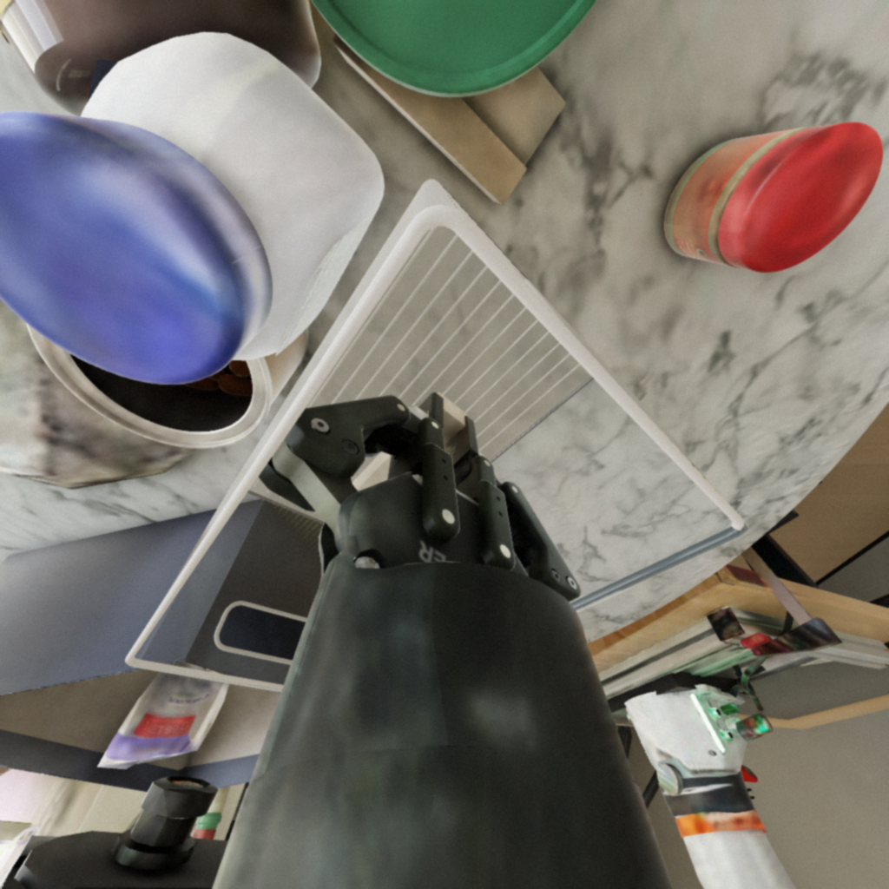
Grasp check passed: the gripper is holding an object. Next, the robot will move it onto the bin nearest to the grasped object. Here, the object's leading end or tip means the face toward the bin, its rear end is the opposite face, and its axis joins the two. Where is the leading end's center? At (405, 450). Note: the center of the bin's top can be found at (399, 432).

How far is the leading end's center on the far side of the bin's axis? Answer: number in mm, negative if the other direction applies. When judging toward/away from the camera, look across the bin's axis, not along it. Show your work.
Leading end at (405, 450), bin at (399, 432)
Gap along the axis ≈ 19.4 mm
Pushed straight on, it lands at (406, 433)
Its miss has a component of 0.3 px away from the camera
Scale that way ≈ 1.13 px/mm
Offset = 0.3 / 1.13 = 0.3 mm
Final answer: +0.3

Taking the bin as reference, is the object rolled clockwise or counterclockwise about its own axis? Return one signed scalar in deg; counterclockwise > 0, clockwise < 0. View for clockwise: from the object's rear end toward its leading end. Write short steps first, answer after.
Across its leading end, its midline runs from (391, 441) to (419, 460)
Matched to the bin, that would run from (391, 441) to (419, 459)
So it's rolled about 1° clockwise
Final answer: -1

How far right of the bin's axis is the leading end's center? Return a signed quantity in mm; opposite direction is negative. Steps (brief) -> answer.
Leading end at (405, 450), bin at (399, 432)
Gap along the axis ≈ 19.4 mm
Pushed straight on, it lands at (406, 433)
Its miss has a component of 7.8 px right
Scale that way ≈ 1.42 px/mm
Offset = 7.8 / 1.42 = 5.5 mm
Final answer: +5.5

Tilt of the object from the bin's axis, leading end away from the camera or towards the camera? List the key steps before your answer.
Leading end at (405, 450)
10 mm back along its center line: (404, 459)
If it were straight, that would be at (404, 460)
The difference has a component of 0.8 px towards the camera
At about 1.17 px/mm, that's 0.8 / 1.17 = 0.7 mm
Its rear end leans asin(0.7 / 10) = 4° that way, so its leading end points away from the camera
Final answer: Away

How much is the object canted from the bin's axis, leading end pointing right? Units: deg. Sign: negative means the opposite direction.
+3

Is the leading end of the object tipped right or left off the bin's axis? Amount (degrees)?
Right, 3°

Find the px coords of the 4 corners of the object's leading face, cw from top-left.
(438, 391), (467, 414), (379, 498), (351, 482)

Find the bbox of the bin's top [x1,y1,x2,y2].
[229, 171, 609, 550]

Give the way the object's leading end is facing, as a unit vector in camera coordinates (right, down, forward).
[0.00, -0.57, 0.82]

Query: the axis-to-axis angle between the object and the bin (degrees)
5°
